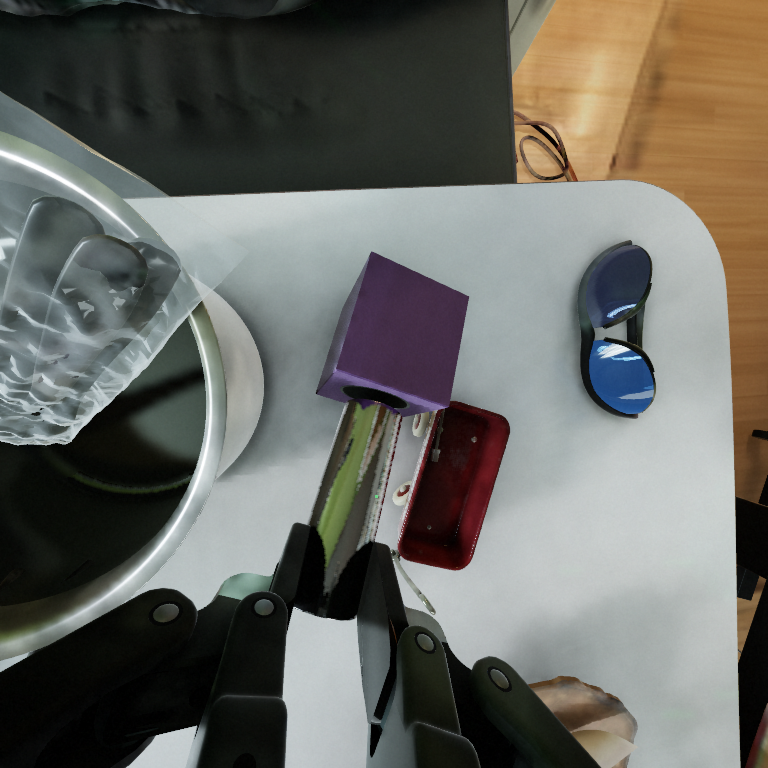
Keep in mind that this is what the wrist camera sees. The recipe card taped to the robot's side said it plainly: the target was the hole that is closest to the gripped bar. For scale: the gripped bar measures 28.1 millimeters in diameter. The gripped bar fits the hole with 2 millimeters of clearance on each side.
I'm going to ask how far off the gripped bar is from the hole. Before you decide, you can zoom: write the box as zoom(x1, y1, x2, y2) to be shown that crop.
zoom(270, 340, 570, 640)
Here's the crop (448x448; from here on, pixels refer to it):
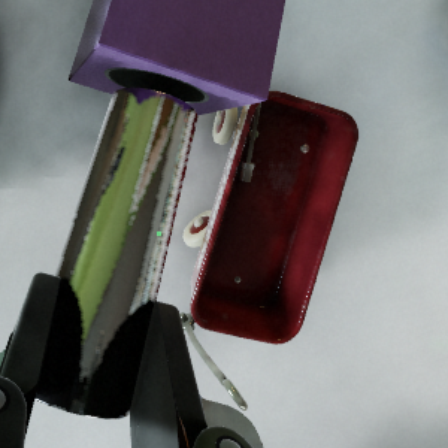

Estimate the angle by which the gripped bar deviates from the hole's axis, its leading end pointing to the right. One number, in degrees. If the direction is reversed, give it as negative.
1

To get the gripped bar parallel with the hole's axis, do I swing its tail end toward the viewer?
no

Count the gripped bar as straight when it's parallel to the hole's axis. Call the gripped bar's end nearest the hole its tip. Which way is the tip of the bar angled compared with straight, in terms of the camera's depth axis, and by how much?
Away from the camera, 10°
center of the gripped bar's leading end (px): [155, 107]
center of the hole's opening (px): [156, 86]
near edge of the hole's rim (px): [159, 74]
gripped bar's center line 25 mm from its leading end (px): [133, 184]
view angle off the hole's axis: 77°
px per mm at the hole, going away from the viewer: 0.7
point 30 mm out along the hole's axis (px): [132, 179]
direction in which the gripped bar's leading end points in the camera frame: [0.24, -0.87, 0.43]
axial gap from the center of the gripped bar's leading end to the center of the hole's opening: 6.7 mm
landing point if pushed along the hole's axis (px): [160, 87]
